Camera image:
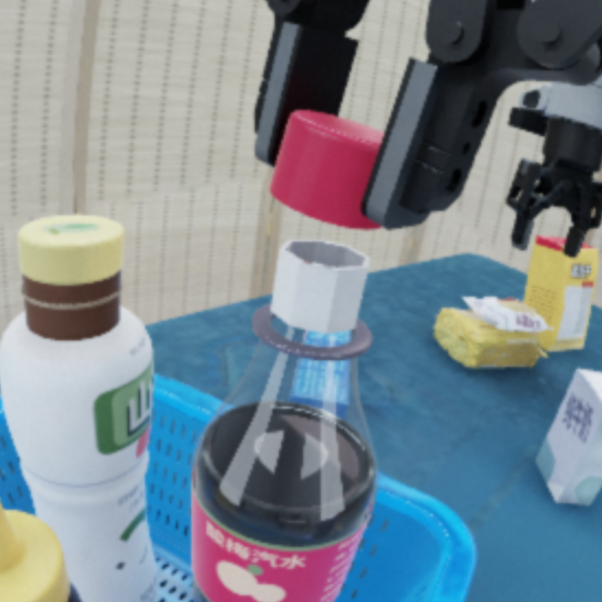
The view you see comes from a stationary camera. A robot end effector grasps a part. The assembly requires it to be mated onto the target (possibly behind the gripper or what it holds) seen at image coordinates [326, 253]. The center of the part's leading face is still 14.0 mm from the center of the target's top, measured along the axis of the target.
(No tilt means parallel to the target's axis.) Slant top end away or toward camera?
away
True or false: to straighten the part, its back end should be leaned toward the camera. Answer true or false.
false
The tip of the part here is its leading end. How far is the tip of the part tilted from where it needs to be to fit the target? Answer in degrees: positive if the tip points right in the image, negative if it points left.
-8°
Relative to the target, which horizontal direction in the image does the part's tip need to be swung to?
Right
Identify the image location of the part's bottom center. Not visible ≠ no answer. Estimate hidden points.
(327, 203)
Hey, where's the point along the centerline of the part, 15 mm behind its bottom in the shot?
(345, 147)
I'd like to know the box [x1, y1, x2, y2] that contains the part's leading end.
[269, 180, 384, 229]
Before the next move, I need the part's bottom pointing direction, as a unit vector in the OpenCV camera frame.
[-0.27, 0.79, 0.54]
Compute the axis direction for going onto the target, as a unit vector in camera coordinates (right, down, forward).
[-0.15, 0.87, 0.47]
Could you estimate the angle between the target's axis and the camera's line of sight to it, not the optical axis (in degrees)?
73
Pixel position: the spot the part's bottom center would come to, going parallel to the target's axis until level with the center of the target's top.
(318, 255)
